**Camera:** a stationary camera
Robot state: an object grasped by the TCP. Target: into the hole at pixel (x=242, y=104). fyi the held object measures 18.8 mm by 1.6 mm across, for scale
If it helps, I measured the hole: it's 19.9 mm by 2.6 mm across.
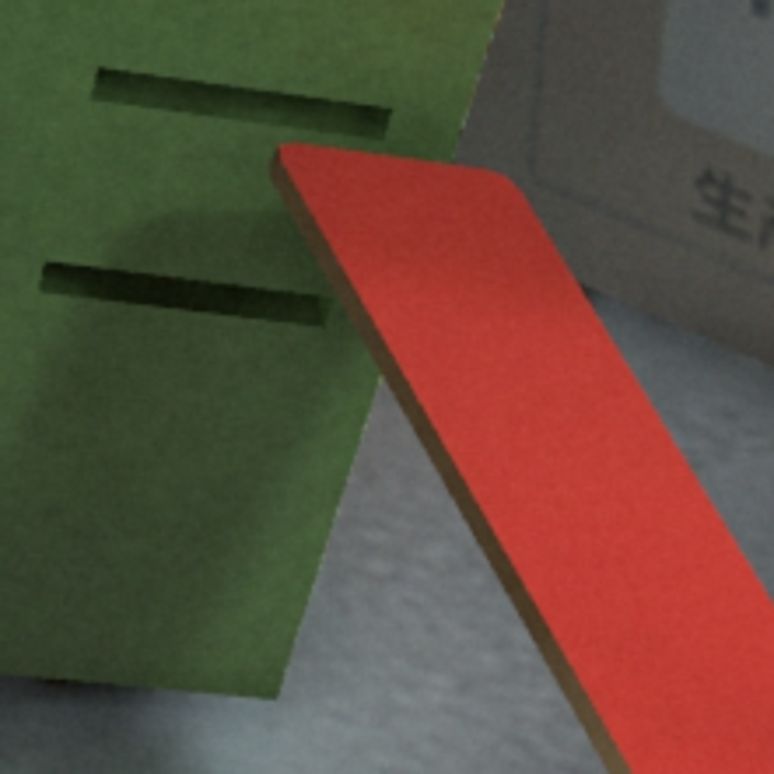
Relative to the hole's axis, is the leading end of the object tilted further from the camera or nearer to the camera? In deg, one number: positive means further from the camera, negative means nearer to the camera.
-8
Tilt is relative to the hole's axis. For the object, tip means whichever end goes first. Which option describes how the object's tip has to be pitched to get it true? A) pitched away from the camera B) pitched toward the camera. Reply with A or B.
A
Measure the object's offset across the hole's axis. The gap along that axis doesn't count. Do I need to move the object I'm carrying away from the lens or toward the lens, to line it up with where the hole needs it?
I need to move it toward the lens.
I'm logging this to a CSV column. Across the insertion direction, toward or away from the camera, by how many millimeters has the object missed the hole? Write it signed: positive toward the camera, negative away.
-1.4
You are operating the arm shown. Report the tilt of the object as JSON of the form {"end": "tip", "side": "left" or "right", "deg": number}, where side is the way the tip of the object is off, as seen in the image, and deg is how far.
{"end": "tip", "side": "left", "deg": 13}
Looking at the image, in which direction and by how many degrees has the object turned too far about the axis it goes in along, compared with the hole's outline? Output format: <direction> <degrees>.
clockwise 11
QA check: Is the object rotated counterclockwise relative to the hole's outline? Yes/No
No
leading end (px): [386, 165]
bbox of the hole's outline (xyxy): [89, 67, 393, 140]
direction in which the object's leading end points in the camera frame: [-0.44, -0.67, 0.60]
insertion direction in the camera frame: [-0.22, -0.64, 0.74]
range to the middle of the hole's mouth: 35.5 cm
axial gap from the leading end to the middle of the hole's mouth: 7.7 mm
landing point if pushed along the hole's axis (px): [370, 96]
